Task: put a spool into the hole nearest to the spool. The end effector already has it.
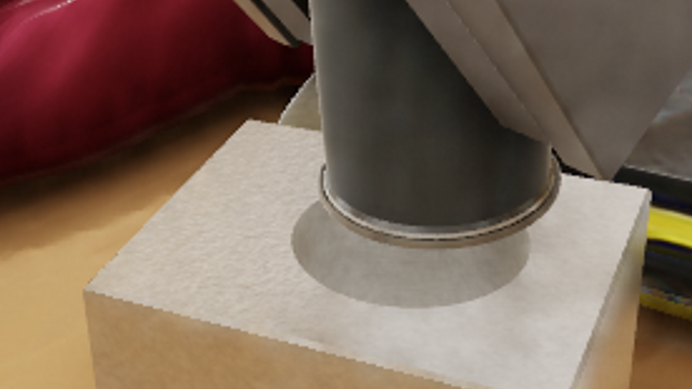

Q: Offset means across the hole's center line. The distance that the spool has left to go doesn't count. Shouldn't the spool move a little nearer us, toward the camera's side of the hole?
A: No
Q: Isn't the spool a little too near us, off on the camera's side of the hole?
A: Yes
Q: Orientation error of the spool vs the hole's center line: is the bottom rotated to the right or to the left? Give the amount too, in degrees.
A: right, 3°
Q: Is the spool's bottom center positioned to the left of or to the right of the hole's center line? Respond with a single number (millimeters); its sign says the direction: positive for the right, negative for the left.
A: 2.9
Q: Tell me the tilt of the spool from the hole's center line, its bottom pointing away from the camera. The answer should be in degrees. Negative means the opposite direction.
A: 3
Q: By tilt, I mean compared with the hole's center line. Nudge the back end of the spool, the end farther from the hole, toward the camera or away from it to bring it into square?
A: Away from it
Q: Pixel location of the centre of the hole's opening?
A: [408, 238]
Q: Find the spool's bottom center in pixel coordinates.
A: [436, 179]
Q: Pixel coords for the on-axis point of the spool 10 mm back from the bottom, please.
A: [433, 97]
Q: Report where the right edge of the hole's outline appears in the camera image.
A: [530, 242]
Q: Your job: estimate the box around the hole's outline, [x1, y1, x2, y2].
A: [291, 178, 530, 308]
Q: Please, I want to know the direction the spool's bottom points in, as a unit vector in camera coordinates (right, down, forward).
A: [0.15, 0.86, 0.50]
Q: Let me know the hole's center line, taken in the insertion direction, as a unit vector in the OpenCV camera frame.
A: [0.08, 0.88, 0.47]
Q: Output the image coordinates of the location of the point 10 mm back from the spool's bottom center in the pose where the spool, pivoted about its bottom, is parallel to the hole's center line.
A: [438, 95]
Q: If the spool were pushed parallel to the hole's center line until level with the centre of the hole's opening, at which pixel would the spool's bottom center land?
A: [435, 252]
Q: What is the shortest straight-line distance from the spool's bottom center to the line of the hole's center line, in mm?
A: 3.9 mm
